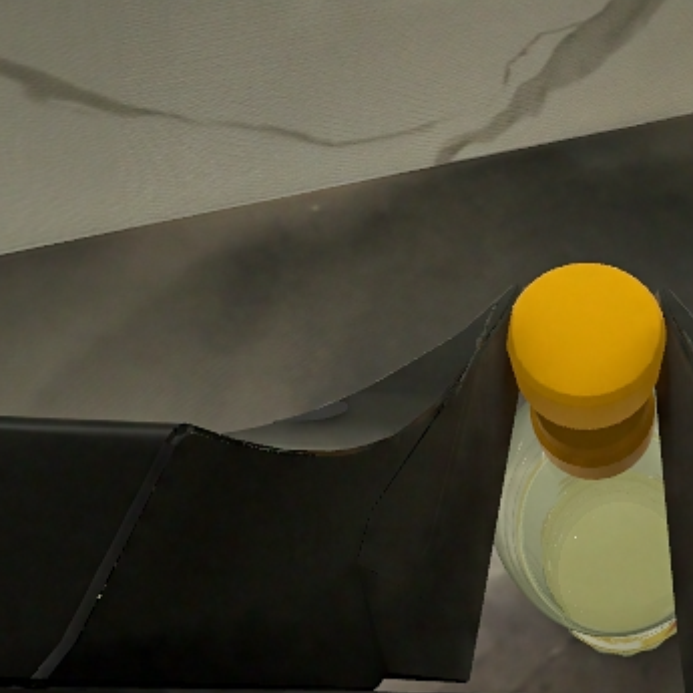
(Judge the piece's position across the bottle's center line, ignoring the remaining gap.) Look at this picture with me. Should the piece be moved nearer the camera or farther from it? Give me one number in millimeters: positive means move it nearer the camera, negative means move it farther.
+3 mm
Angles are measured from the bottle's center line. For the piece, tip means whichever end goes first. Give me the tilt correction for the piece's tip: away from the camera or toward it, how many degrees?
Toward the camera, 3°
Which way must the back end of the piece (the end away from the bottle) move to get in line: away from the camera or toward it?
Away from the camera
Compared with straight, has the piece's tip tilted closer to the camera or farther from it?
Farther from the camera.
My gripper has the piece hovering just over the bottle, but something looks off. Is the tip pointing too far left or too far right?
Too far left.
